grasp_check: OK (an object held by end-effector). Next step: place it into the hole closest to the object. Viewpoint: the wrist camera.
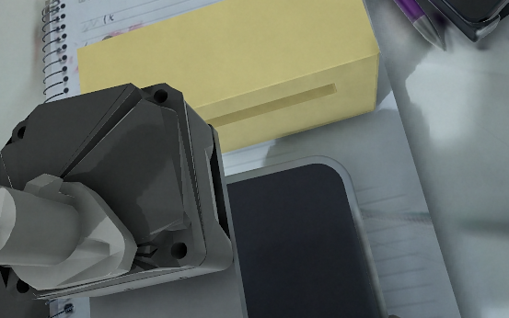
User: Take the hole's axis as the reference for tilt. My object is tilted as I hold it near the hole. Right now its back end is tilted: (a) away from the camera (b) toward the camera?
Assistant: a
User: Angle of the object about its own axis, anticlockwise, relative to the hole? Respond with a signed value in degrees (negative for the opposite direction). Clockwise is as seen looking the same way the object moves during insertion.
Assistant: -1
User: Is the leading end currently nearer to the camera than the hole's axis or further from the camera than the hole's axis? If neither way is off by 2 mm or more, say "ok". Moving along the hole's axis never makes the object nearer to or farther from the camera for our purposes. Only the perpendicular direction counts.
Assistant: ok
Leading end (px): (255, 170)
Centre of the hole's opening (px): (252, 111)
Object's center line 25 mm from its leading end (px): (267, 228)
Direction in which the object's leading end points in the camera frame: [-0.21, -0.94, 0.26]
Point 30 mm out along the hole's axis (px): (267, 174)
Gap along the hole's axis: 0.0275 m
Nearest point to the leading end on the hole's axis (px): (265, 168)
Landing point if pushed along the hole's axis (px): (242, 113)
